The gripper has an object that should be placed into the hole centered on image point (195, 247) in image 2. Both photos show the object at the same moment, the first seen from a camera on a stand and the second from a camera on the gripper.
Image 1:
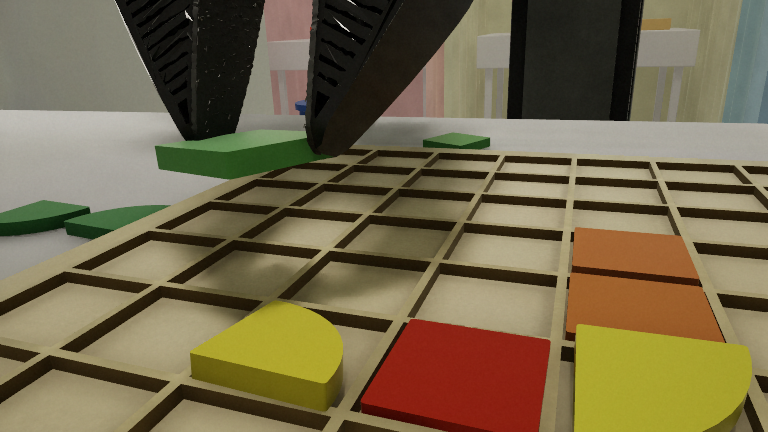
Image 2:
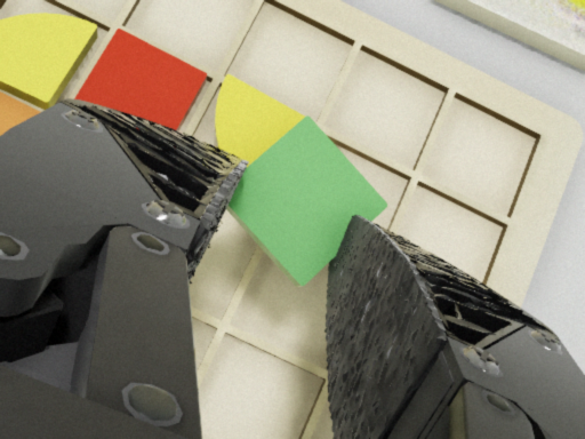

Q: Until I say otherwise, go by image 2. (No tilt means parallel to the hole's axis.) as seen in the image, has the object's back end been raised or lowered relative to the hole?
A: it's been lowered.

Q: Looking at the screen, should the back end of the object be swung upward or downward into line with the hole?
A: upward

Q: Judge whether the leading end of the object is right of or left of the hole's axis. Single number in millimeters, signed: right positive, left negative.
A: 21

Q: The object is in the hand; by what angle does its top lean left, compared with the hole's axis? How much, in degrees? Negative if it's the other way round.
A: -1

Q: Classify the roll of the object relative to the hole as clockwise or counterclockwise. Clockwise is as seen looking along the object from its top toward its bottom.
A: Clockwise

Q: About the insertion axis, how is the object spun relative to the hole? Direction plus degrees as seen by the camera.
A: CW 22°

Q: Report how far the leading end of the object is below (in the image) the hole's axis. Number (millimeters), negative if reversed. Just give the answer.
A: -5

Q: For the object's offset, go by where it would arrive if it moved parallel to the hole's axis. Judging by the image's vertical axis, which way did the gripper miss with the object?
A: Up

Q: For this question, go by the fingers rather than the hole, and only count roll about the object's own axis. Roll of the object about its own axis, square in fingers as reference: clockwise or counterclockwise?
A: Clockwise

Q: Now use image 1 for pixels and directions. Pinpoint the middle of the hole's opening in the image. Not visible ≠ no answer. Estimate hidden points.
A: (358, 278)

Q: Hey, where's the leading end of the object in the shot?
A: (249, 162)

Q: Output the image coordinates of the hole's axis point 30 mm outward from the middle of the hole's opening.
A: (352, 154)

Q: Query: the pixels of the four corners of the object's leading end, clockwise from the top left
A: (157, 169), (262, 149), (339, 155), (229, 179)

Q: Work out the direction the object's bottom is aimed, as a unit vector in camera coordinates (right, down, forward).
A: [0.06, 0.96, 0.26]

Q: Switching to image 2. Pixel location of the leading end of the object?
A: (300, 203)

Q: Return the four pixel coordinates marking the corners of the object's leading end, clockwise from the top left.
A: (215, 197), (303, 120), (381, 208), (297, 288)

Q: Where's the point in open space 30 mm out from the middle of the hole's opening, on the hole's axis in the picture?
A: (201, 221)

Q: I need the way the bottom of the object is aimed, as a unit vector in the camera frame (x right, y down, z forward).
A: [-0.20, 0.15, 0.97]

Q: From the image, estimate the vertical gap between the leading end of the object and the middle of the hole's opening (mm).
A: 31 mm

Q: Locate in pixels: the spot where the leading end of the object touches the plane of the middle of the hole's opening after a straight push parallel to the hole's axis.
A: (278, 231)

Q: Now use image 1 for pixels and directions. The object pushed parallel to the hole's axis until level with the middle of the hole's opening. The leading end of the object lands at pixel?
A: (264, 294)
